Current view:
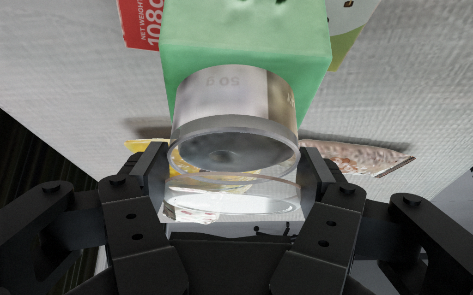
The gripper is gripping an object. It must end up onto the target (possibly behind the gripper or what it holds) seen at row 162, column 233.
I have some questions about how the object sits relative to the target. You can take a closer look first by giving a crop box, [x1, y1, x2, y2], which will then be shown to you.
[90, 25, 360, 295]
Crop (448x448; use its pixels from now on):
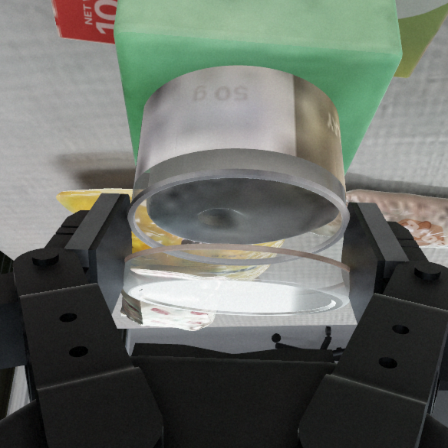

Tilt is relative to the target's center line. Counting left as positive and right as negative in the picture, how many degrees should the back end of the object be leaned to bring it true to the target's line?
-2°

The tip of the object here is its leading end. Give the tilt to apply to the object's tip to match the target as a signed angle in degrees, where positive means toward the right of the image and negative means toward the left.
-2°

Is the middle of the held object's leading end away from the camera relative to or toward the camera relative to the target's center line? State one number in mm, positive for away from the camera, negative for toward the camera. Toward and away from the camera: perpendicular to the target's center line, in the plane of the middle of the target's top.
+10

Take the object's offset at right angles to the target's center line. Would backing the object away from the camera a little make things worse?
Yes

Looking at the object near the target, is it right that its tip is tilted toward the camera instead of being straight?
Yes

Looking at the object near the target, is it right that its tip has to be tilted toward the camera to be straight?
No
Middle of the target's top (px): [238, 228]
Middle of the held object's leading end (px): [238, 271]
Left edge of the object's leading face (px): [123, 266]
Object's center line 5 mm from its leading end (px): [237, 289]
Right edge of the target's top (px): [349, 230]
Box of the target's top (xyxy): [126, 175, 351, 266]
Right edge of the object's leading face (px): [352, 277]
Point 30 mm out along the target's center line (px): [236, 340]
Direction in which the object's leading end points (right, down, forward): [0.05, -0.95, 0.31]
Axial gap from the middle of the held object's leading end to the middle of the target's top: 9 mm
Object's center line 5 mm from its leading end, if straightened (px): [237, 289]
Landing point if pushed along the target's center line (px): [238, 243]
